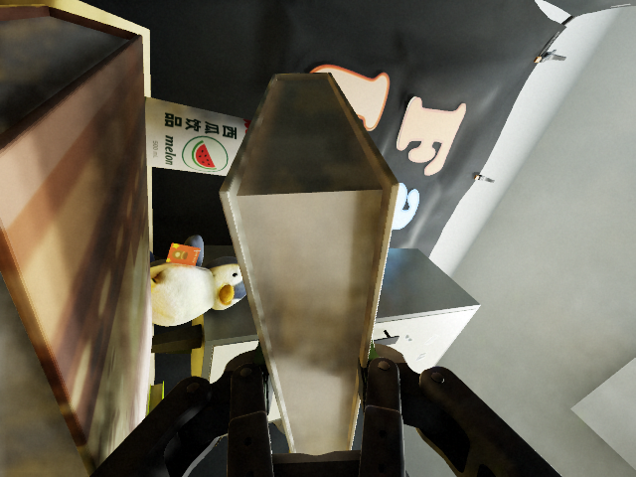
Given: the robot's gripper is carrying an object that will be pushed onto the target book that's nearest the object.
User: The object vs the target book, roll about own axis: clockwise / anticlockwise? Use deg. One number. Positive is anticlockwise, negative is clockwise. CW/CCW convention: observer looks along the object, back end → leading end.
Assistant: +1

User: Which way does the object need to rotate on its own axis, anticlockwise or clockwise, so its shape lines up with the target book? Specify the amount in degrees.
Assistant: 1° clockwise

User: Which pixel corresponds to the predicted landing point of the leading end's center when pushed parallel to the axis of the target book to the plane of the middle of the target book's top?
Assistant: [136, 289]

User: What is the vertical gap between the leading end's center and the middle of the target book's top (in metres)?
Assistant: 0.090

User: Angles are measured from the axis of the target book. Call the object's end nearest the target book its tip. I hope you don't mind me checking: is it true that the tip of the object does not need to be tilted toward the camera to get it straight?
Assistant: No

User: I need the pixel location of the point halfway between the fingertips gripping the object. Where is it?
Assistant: [315, 324]

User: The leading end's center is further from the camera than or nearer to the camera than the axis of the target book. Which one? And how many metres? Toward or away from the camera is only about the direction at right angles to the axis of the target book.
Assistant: Hard to tell from this view: probably between 0.015 m nearer and 0.005 m further. A closer look or another angle would help.

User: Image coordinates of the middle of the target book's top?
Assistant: [136, 319]

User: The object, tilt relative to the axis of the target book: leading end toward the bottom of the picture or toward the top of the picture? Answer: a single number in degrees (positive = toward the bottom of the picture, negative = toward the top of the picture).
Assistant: -1

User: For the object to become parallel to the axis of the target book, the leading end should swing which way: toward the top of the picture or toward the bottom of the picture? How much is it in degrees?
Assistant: 1° down

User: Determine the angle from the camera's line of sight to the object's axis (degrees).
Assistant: 85

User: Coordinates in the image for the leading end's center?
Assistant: [284, 282]

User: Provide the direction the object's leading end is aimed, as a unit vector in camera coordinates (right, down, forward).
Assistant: [-1.00, 0.05, -0.03]

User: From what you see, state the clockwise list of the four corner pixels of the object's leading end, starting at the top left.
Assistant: [272, 73], [296, 297], [295, 471], [217, 191]

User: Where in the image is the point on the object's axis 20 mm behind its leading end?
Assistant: [312, 280]
